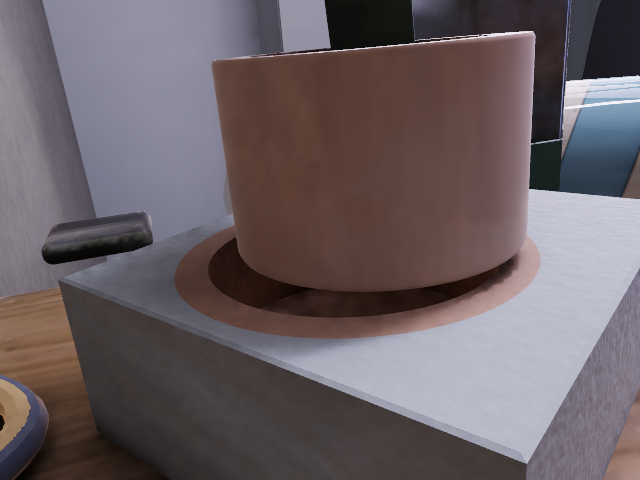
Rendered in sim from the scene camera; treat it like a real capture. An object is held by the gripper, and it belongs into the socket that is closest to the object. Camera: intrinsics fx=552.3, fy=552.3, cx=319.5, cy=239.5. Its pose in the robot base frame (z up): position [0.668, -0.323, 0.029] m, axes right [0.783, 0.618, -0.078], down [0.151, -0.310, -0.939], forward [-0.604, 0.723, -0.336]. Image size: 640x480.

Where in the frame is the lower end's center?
x=378, y=232
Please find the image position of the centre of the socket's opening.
x=352, y=249
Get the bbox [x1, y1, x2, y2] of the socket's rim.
[207, 207, 503, 317]
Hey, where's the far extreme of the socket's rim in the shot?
x=353, y=208
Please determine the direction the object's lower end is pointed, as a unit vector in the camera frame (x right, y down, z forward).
[0.09, 0.94, 0.33]
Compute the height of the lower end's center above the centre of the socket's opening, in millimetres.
4.2 mm
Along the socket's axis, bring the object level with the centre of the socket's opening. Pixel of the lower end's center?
x=378, y=246
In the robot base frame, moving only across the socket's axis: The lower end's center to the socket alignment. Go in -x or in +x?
-x
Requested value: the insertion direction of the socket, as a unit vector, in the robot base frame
[0.00, 0.00, -1.00]
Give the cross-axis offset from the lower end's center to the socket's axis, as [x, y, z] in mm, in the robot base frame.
[-5.1, -5.7, 0.0]
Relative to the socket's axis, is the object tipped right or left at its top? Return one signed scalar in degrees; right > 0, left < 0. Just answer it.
0
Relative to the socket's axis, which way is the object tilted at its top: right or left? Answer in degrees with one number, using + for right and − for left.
0
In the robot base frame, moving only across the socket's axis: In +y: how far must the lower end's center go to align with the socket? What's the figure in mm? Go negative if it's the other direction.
-5.7
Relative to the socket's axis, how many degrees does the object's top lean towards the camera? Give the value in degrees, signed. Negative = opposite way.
0
